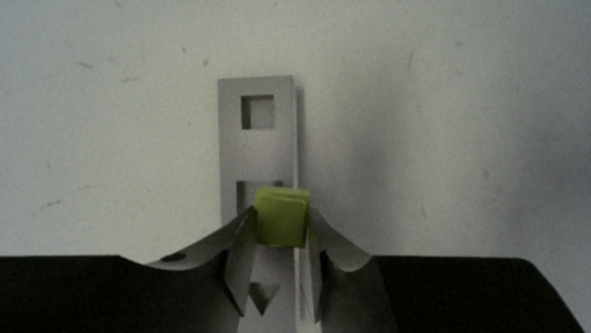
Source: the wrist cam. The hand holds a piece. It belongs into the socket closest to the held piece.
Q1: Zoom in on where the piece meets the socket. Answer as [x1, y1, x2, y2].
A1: [210, 150, 360, 300]
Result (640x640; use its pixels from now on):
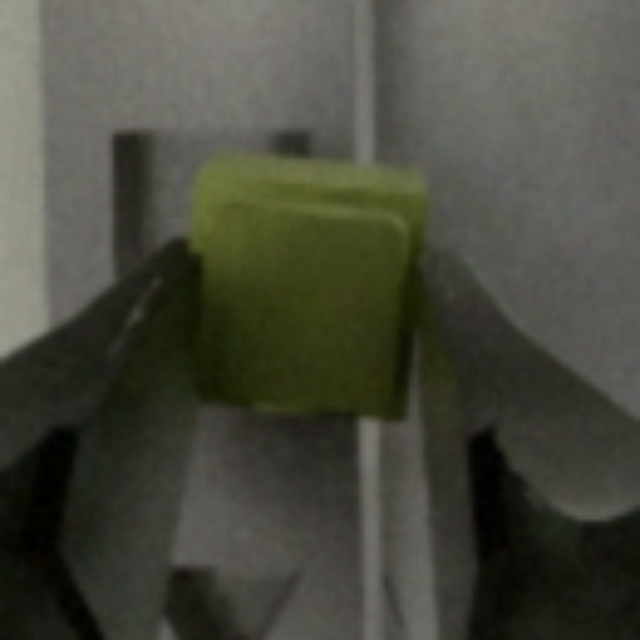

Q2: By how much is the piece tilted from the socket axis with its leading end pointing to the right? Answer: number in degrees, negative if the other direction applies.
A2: -6

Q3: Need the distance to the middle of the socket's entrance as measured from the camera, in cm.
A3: 16.8 cm

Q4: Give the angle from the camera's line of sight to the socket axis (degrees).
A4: 18°

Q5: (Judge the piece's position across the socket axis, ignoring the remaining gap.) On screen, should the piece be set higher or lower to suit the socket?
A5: higher

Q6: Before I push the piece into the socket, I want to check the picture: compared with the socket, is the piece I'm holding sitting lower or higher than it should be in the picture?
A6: lower

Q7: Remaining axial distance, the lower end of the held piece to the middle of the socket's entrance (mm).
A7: Hard to tell from this far: about 0 to 17 mm. A closer look would settle it.

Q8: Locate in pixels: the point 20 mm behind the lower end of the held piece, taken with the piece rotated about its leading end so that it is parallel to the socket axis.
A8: [285, 295]

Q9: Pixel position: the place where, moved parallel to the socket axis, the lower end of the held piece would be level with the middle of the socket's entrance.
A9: [315, 252]

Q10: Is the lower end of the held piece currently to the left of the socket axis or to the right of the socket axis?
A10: Right

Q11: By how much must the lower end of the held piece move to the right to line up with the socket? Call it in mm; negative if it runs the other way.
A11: -17

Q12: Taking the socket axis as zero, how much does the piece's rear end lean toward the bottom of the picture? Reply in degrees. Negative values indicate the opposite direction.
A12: +3

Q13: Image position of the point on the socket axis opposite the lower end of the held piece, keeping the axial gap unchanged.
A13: [199, 240]

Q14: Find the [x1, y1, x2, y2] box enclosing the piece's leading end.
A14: [197, 149, 421, 372]

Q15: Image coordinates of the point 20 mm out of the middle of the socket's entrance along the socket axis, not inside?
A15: [176, 258]

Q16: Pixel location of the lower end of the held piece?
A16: [308, 262]

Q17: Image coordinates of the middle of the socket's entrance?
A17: [211, 231]

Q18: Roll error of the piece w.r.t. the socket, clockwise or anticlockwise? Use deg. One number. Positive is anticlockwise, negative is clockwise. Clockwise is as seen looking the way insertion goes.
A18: -7

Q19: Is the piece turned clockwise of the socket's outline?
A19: Yes.

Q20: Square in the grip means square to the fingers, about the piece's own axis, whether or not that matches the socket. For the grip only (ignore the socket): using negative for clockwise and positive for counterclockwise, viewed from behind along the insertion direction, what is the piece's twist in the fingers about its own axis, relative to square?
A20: -5°

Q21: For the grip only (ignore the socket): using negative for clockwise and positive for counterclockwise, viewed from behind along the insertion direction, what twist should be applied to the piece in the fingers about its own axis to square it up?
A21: 5°

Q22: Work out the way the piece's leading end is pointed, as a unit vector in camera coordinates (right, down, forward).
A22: [-0.01, -0.08, 1.00]

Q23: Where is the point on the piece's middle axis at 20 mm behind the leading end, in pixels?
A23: [301, 301]
